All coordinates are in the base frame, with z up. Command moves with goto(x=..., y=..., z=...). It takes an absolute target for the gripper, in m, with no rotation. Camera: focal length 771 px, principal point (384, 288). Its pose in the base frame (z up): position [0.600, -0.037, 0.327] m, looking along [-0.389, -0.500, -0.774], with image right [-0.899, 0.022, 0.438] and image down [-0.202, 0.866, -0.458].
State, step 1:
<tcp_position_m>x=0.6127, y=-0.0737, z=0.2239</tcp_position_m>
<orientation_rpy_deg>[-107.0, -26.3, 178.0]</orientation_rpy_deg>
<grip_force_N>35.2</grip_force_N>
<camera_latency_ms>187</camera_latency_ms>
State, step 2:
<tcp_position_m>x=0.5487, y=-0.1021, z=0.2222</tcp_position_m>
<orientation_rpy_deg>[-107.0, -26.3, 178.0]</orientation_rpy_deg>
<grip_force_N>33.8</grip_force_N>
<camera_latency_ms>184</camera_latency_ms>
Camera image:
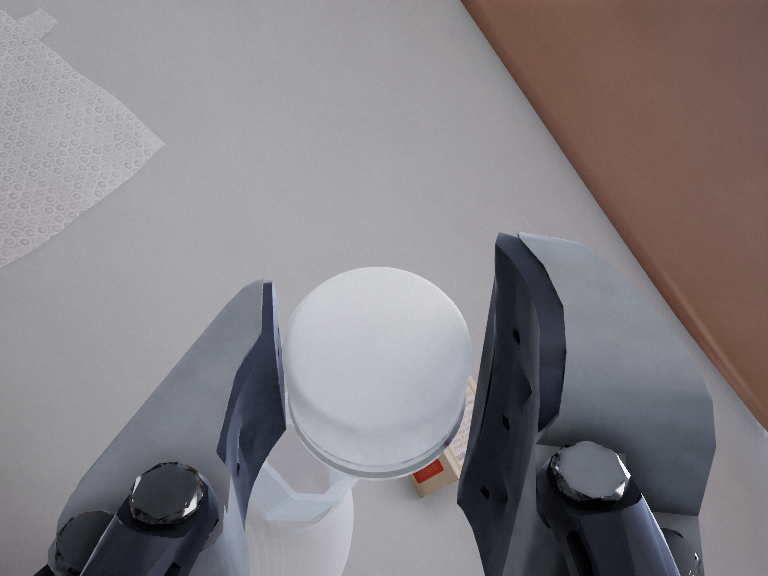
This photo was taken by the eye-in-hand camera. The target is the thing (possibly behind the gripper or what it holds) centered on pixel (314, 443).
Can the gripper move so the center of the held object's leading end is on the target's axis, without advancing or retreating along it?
goto(x=0.5490, y=-0.1022, z=0.2222)
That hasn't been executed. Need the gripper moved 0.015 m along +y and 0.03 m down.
goto(x=0.5487, y=-0.0871, z=0.1922)
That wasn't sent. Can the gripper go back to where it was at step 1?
goto(x=0.6127, y=-0.0737, z=0.2239)
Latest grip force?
33.8 N
